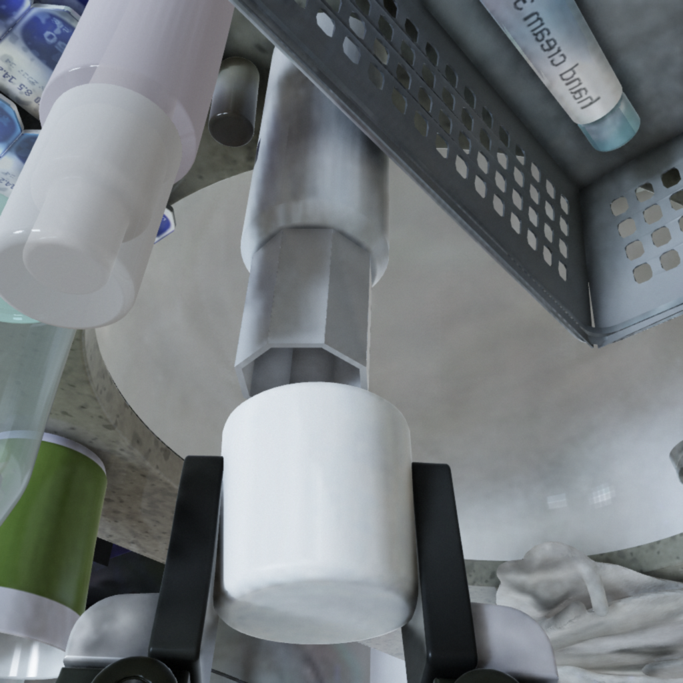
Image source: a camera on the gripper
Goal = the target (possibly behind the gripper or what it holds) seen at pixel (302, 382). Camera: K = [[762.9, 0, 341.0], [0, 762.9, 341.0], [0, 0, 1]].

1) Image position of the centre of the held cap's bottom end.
[316, 430]

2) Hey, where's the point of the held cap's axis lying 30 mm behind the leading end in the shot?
[315, 589]

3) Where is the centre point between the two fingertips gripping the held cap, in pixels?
[318, 489]

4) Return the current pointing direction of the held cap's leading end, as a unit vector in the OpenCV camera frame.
[-0.02, -0.78, 0.62]

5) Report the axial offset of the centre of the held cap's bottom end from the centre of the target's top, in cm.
1.65 cm

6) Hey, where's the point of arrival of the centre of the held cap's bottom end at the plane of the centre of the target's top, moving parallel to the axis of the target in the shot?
[322, 359]

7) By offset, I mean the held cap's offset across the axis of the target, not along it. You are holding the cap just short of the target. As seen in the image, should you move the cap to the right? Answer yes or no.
No

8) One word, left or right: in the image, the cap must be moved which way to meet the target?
left

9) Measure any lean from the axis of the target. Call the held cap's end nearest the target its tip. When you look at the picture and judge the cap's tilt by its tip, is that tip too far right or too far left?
The tip is too far left.

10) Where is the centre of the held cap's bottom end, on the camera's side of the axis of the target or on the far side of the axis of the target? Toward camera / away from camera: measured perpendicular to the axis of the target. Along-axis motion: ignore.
Camera's side
